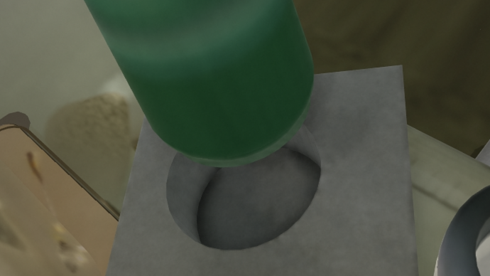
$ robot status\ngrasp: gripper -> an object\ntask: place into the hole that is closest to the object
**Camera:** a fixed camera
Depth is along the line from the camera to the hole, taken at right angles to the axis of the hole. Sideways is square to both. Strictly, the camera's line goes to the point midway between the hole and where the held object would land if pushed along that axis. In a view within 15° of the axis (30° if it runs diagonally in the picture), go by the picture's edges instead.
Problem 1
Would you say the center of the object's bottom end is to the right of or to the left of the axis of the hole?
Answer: Right
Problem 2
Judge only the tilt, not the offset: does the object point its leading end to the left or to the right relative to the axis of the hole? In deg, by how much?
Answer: 3 degrees left
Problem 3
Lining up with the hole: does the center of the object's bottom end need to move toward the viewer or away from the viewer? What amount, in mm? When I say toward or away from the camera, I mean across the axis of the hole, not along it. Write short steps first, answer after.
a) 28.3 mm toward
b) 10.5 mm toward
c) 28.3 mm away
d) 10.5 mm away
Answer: Leading end at (237, 105), hole at (240, 172)
Gap along the axis ≈ 19.6 mm
Pushed straight in, it lands at (254, 137)
Its miss has a component of 24.1 px away from the viewer
Scale that way ≈ 2.29 px/mm
Offset = 24.1 / 2.29 = 10.5 mm
Final answer: b
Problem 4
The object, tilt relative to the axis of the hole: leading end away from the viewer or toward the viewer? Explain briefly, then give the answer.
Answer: If it were straight, the object would be seen about 41° from end-on
It's seen about 45° from end-on
Its top leans 45 - 41 = 4° away from the viewer, so its leading end points toward the viewer
Final answer: Toward
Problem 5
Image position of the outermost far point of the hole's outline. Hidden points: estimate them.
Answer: (211, 118)
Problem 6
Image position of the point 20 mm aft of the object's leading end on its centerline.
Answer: (219, 62)
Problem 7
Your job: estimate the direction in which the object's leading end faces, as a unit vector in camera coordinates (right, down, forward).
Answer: [0.24, 0.58, 0.78]
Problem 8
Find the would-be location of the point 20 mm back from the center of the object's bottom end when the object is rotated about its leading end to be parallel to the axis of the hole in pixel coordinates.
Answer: (217, 66)
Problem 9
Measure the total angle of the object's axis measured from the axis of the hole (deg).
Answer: 5
